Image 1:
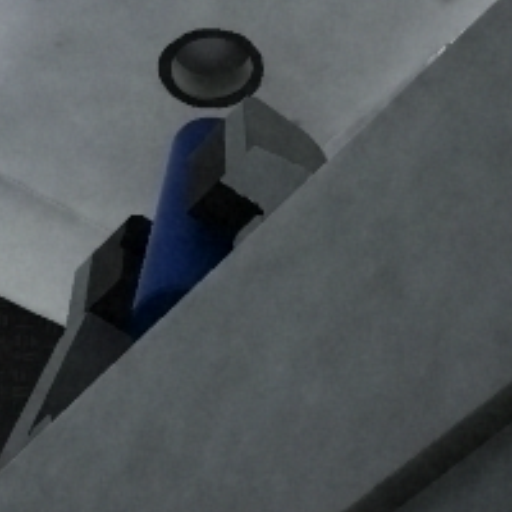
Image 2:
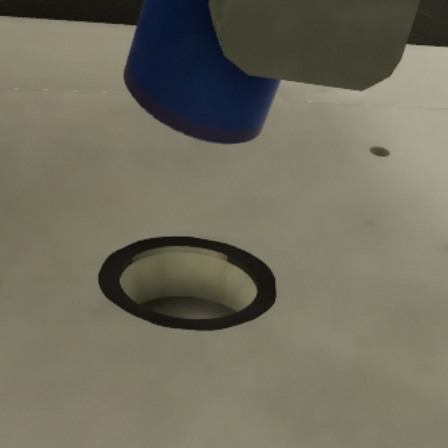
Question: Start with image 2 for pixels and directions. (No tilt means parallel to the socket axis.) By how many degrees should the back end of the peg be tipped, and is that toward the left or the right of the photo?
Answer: 14°, toward the left.
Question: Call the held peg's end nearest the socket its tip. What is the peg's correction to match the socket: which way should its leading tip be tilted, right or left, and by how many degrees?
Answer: Right, 14 degrees
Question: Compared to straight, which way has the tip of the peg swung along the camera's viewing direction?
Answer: Away from the camera
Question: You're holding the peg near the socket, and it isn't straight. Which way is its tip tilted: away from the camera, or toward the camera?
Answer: away
